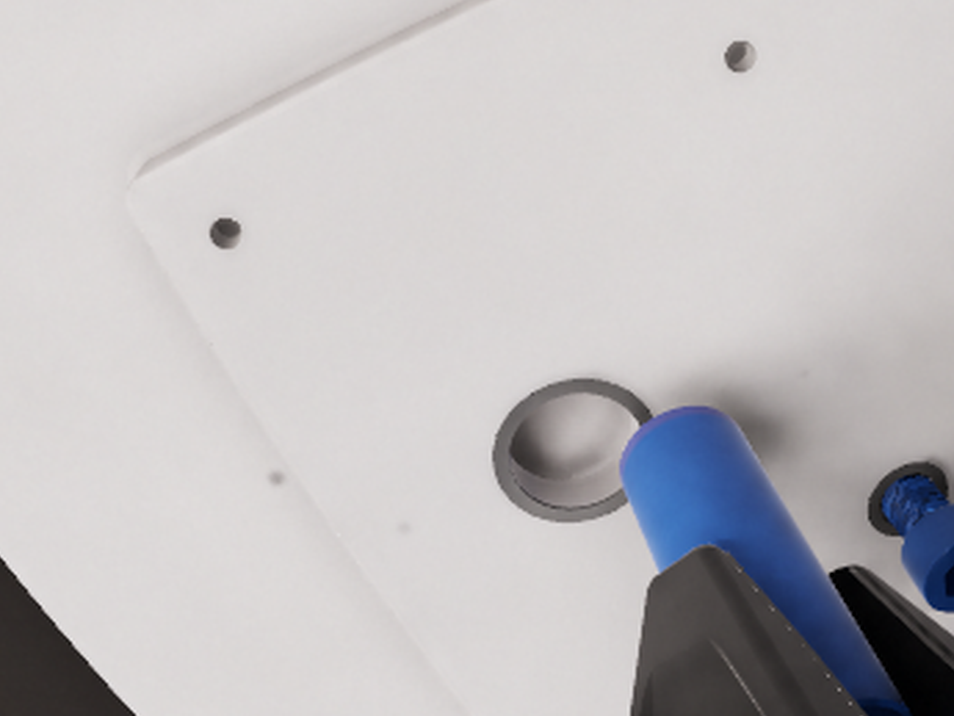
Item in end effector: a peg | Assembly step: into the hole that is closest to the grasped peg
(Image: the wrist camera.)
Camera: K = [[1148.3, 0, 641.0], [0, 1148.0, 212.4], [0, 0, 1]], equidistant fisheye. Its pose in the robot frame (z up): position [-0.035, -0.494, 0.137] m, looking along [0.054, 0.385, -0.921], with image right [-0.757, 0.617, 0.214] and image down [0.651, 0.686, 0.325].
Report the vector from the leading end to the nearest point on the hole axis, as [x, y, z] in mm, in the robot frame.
[10.4, -5.8, 0.0]
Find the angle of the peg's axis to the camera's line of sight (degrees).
39
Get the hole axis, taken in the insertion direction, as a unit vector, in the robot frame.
[0.00, 0.00, -1.00]
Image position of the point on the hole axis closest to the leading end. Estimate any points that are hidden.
(586, 483)
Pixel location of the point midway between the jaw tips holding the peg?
(754, 571)
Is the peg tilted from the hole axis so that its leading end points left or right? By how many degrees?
1° left
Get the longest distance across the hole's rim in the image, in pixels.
136
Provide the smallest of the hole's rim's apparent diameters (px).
112
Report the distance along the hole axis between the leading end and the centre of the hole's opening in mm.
7 mm
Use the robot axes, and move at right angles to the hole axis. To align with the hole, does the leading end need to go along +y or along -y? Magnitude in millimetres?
6 mm -y
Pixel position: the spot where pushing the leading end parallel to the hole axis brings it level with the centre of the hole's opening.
(668, 429)
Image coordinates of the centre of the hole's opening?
(576, 453)
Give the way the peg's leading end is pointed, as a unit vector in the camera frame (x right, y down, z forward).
[-0.25, -0.39, 0.88]
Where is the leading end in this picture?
(681, 458)
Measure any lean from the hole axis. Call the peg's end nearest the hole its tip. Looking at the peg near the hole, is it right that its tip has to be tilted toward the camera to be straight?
No
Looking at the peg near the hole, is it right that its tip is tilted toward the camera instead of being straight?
Yes
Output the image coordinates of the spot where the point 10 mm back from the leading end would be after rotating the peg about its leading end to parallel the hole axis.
(703, 502)
